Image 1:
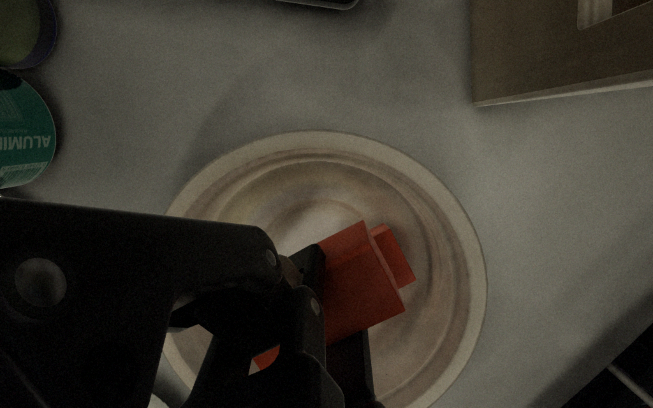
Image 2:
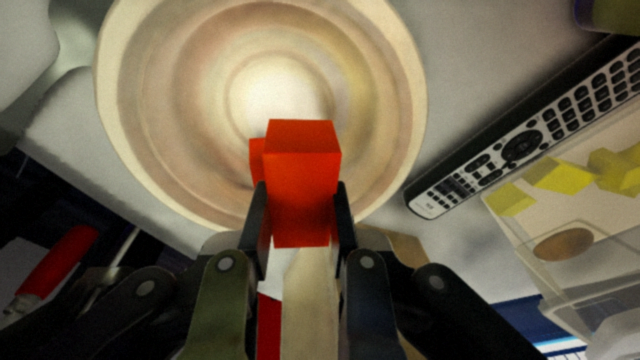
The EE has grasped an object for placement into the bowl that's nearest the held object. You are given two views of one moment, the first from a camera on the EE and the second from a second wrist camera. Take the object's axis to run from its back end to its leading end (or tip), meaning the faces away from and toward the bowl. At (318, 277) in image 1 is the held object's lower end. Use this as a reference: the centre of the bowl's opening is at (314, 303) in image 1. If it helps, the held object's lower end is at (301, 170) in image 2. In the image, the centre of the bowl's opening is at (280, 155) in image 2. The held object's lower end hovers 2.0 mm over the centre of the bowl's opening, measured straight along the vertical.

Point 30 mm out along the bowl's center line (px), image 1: (309, 343)
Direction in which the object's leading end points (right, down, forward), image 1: [0.03, -0.23, 0.97]
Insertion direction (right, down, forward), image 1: [0.03, -0.21, 0.98]
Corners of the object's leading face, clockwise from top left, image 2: (268, 118), (332, 119), (323, 207), (277, 208)
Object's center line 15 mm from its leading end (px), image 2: (301, 188)
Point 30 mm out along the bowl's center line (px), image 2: (277, 196)
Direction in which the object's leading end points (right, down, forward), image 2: [-0.09, -0.64, 0.77]
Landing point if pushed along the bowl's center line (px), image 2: (300, 168)
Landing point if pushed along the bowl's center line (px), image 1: (318, 275)
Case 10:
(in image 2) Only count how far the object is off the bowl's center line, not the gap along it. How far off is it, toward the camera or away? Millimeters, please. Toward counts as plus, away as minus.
-7.8 mm
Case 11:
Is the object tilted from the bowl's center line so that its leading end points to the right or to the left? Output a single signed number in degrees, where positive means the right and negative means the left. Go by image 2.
0.7
